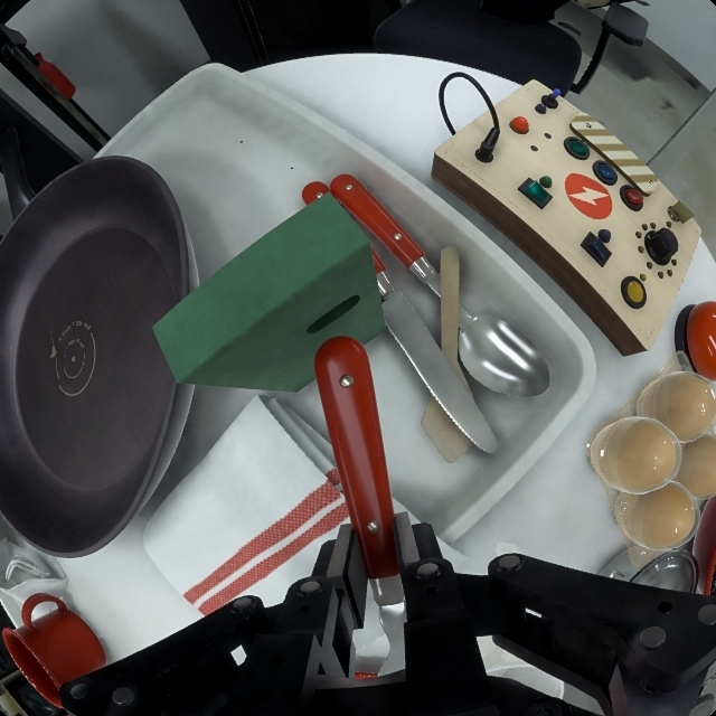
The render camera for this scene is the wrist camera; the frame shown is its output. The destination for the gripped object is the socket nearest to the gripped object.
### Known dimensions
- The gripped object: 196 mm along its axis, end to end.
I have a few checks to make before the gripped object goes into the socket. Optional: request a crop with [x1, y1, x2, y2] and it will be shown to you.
[160, 200, 510, 550]
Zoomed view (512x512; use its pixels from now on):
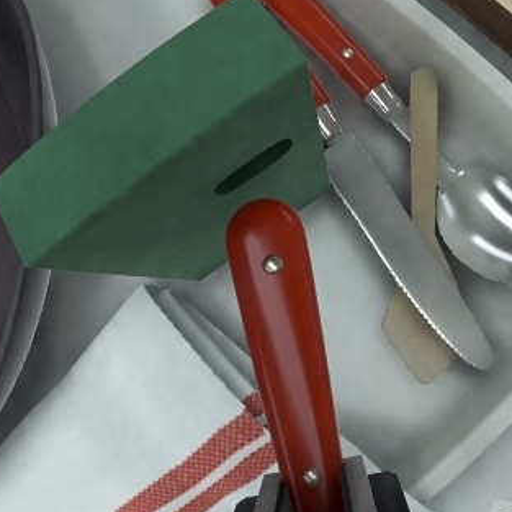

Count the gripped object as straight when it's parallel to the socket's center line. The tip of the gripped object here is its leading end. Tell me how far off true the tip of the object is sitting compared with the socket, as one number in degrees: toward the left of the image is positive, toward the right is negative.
-23°
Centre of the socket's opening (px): [254, 167]
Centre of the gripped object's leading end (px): [258, 200]
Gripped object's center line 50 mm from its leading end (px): [299, 404]
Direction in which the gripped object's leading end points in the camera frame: [-0.20, -0.96, 0.19]
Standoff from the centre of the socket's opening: 6.9 mm
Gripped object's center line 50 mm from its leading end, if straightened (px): [376, 371]
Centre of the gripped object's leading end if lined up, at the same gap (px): [269, 190]
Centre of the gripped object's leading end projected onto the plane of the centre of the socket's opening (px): [243, 177]
